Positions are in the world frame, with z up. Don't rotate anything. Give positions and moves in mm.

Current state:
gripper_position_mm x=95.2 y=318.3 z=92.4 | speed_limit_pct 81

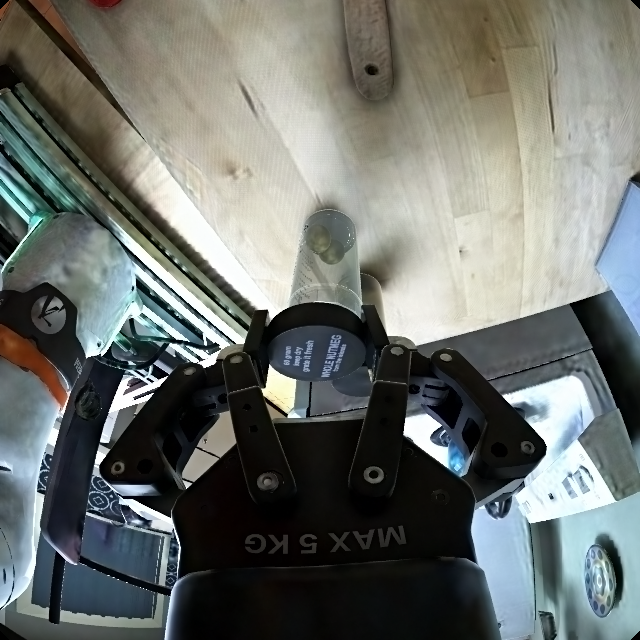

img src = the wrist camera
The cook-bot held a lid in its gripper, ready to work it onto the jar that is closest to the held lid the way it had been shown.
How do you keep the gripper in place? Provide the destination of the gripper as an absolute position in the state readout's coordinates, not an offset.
x=95.2 y=318.3 z=92.4
